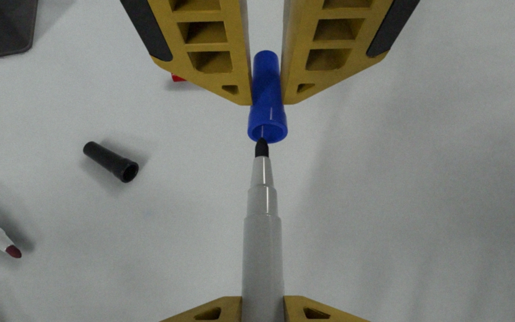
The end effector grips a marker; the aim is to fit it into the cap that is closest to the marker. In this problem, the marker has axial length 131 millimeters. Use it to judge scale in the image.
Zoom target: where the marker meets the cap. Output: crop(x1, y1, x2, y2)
crop(220, 110, 320, 210)
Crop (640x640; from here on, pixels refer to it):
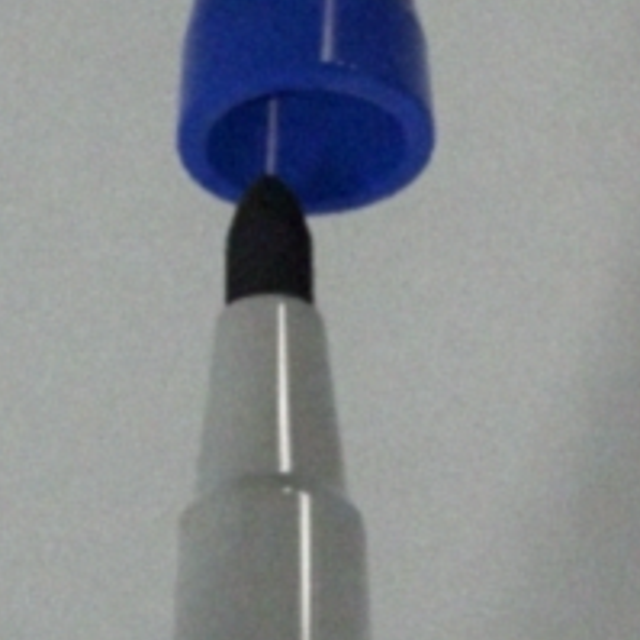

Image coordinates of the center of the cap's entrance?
[306, 149]

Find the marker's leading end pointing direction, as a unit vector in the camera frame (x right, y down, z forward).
[0.00, -0.87, 0.49]

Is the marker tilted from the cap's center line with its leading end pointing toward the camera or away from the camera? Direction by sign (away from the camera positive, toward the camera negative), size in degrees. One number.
0

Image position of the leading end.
[268, 178]

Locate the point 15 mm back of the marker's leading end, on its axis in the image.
[270, 434]

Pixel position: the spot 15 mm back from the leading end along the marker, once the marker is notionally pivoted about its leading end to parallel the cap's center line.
[272, 433]

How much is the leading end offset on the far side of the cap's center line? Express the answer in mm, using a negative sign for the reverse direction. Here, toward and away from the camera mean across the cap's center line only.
-0.3

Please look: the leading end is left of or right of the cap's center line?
left

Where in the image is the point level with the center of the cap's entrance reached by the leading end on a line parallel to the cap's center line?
[268, 147]
